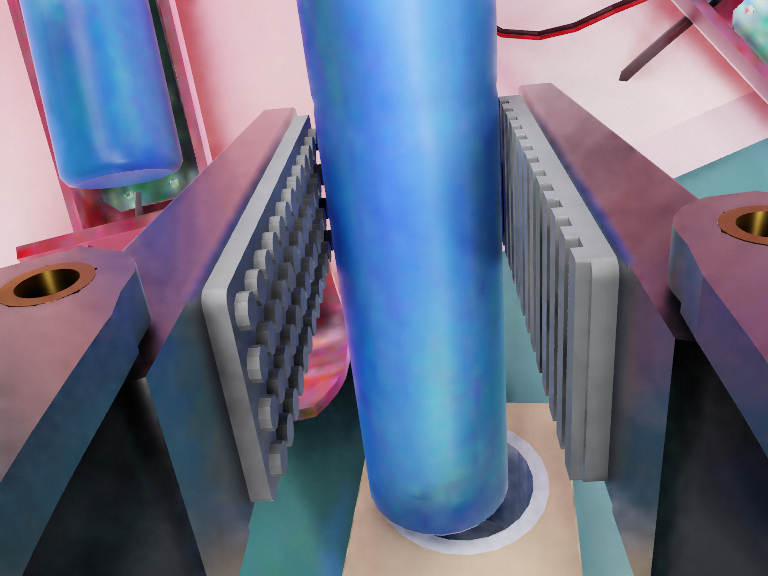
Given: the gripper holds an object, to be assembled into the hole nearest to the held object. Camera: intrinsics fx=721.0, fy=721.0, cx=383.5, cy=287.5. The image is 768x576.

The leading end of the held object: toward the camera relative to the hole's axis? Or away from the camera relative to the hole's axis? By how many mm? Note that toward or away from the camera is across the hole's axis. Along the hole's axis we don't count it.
Toward, 2.3 mm
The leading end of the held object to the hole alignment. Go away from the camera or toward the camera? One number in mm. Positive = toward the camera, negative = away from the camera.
-2.3
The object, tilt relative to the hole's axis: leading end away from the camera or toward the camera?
Toward
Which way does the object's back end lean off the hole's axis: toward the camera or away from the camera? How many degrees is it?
Away, 5°
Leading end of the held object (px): [438, 488]
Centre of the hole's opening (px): [461, 480]
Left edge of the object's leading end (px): [372, 492]
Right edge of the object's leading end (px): [505, 484]
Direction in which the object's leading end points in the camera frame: [0.10, 0.87, 0.48]
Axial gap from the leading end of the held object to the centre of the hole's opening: 1.0 mm
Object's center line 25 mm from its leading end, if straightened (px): [429, 383]
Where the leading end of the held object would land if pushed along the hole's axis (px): [439, 492]
